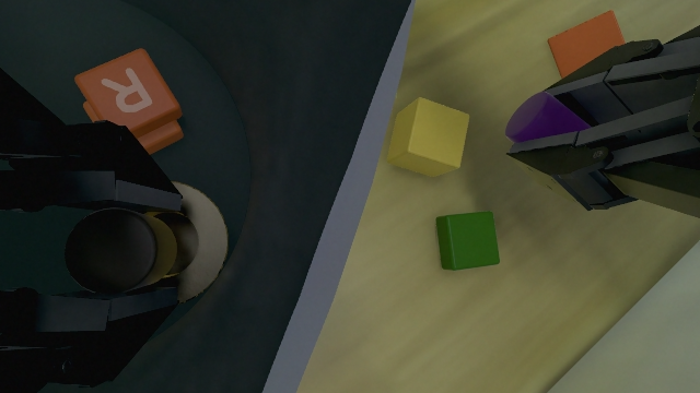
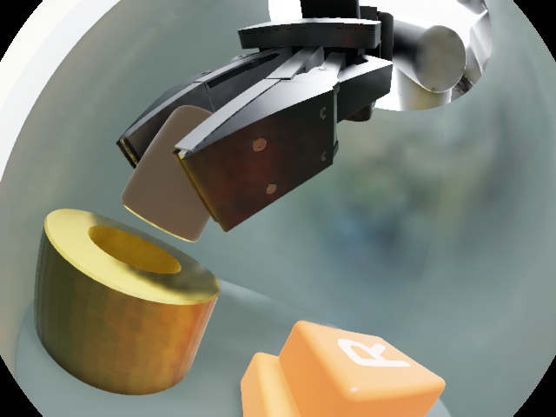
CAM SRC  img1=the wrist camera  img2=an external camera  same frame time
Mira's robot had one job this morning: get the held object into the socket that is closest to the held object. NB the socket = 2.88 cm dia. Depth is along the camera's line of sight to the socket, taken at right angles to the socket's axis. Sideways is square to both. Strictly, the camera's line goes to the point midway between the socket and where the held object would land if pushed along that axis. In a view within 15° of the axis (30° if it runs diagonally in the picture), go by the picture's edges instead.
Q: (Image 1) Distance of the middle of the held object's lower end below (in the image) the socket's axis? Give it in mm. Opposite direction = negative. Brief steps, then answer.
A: Leading end at (140, 250), socket at (162, 243)
Gap along the axis ≈ 8.2 mm
Pushed straight in, it lands at (144, 250)
Its miss has a component of 7.2 px toward the bottom of the picture
Scale that way ≈ 2.41 px/mm
Offset = 7.2 / 2.41 = 3.0 mm
Final answer: 3.0
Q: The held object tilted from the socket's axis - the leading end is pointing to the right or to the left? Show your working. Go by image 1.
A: Leading end at (140, 250)
30 mm back along its center line: (114, 250)
If it were straight, that would be at (123, 251)
The difference has a component of 8.8 px to the left
At about 3.37 px/mm, that's 8.8 / 3.37 = 2.6 mm
Its tail end leans asin(2.6 / 30) = 5° that way, so its leading end points to the right
Final answer: Right
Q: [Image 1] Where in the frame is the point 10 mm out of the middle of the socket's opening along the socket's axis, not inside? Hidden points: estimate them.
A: (158, 242)
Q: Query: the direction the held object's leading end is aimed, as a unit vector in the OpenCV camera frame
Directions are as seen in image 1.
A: [-0.19, 0.12, 0.97]
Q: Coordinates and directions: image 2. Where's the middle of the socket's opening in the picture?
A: (134, 248)
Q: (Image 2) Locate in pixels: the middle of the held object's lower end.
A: (157, 223)
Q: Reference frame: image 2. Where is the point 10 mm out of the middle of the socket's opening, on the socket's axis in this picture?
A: (147, 214)
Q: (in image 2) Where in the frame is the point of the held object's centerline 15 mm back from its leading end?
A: (180, 179)
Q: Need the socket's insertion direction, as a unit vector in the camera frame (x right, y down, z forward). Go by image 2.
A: [-0.39, 0.91, -0.15]
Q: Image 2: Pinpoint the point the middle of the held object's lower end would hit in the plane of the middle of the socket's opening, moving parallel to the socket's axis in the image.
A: (148, 247)
